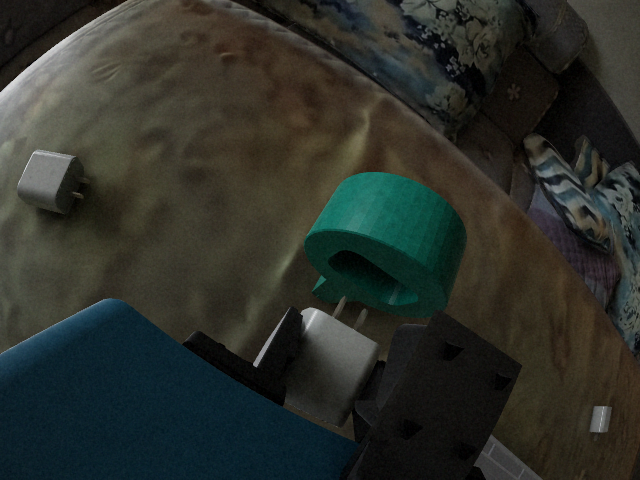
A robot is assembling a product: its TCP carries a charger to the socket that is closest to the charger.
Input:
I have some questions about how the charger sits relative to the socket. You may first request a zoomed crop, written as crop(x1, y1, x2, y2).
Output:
crop(210, 230, 460, 480)
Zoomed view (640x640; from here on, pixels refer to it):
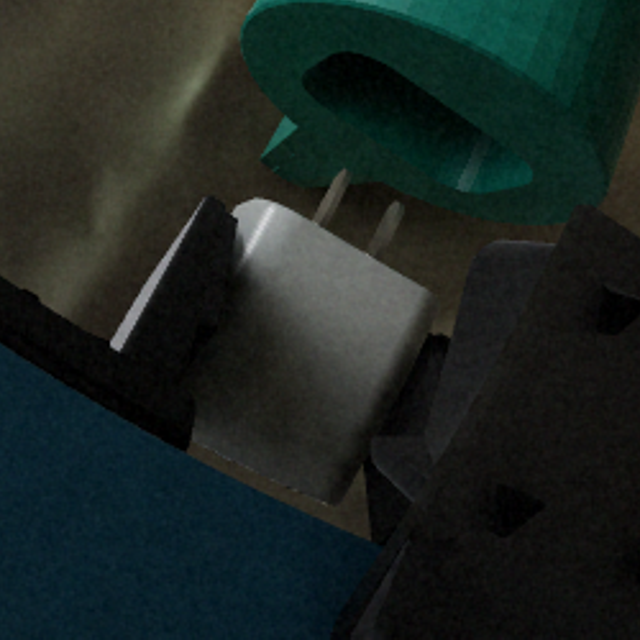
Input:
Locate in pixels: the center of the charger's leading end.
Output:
(373,186)
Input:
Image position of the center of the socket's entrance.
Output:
(414,129)
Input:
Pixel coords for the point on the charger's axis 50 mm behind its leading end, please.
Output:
(252,414)
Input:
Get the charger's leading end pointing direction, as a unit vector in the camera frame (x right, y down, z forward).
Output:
[0.47, -0.78, 0.42]
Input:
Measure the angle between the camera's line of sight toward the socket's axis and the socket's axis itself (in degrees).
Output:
67°
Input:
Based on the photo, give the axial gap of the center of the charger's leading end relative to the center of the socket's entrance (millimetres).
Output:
12.7 mm
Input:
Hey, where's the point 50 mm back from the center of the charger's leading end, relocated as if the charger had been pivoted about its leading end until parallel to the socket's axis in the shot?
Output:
(251,413)
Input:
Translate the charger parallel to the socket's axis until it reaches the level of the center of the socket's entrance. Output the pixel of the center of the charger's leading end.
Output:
(400,133)
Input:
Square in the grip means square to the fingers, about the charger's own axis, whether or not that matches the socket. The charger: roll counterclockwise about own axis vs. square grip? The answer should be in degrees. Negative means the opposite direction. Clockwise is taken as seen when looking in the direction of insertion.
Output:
-1
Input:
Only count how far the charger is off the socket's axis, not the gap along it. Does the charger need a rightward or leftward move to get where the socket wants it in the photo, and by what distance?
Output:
Rightward, 2.3 mm
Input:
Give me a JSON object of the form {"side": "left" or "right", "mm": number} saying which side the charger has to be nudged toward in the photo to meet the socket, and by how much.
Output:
{"side": "right", "mm": 2.3}
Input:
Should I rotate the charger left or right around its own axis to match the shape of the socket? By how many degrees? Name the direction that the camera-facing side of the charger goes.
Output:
Right, 2°
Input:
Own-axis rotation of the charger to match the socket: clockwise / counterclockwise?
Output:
Clockwise
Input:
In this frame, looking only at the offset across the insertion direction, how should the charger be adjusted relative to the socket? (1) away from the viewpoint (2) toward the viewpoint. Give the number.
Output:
2
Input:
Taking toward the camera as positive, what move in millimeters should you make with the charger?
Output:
5.0 mm
